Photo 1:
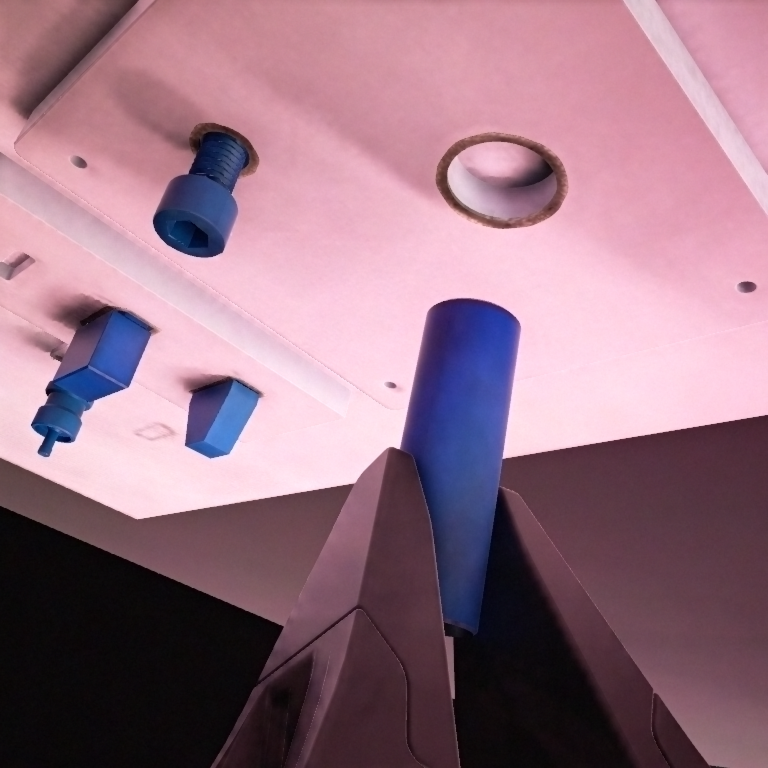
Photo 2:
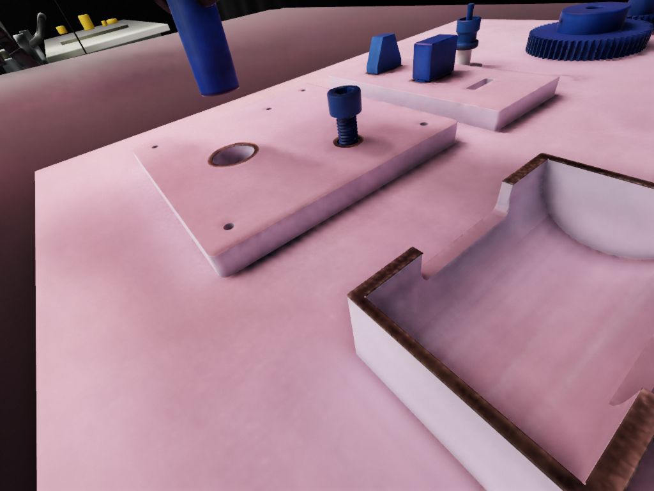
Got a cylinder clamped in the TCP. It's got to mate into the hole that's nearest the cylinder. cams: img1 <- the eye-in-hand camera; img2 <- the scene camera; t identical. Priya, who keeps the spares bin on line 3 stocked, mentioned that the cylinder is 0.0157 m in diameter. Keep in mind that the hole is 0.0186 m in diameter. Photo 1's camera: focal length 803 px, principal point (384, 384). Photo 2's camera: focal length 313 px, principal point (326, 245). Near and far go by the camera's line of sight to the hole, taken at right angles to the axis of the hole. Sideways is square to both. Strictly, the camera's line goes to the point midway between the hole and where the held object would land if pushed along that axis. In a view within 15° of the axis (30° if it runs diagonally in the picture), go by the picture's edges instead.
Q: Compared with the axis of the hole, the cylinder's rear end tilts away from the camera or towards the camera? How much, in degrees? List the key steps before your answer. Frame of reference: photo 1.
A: If it were straight, the cylinder would be seen about 56° from end-on
It's seen about 61° from end-on
Its rear end leans 61 - 56 = 5° away from the camera, so its leading end points towards the camera
Final answer: Away, 5°
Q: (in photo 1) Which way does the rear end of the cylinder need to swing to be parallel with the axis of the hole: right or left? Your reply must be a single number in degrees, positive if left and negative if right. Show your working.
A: Leading end at (473, 321)
30 mm back along its center line: (443, 494)
If it were straight, that would be at (441, 489)
The difference has a component of 3.7 px right
At about 6.77 px/mm, that's 3.7 / 6.77 = 0.5 mm
Its rear end leans asin(0.5 / 30) = 1° that way, so its leading end points left
Final answer: +1
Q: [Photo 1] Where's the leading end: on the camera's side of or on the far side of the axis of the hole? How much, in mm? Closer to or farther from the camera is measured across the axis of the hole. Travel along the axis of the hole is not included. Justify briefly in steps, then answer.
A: Photo 1: leading end at (473, 321), hole at (500, 183)
Photo 2: leading end at (221, 91), hole at (233, 154)
Let g be the gap along the axis, d the offset away from photo 1's camera, and s the offset to the right in photo 1
s ≈ -0.1 mm
In photo 1 it looks 22.4 mm out along the axis: 0.73 g + 0.68 d = 22.4
In photo 2 it looks 23.9 mm out along the axis: 0.93 g + 0.34 d + 0.17 s = 23.9
Solving: g = 22.5 mm, d = 8.8 mm
Final answer: Far side, 8.8 mm
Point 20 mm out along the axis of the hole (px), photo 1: (482, 277)
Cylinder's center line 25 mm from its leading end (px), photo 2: (195, 14)
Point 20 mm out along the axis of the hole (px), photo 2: (215, 106)
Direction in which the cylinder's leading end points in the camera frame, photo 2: [0.15, 0.78, 0.61]
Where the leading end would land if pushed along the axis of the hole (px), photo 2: (239, 145)
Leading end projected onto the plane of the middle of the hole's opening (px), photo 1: (494, 216)
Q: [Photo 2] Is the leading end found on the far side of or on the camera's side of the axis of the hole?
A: Far side
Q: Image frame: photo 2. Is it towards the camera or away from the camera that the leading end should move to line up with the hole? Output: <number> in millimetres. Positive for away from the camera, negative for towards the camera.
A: -7.4
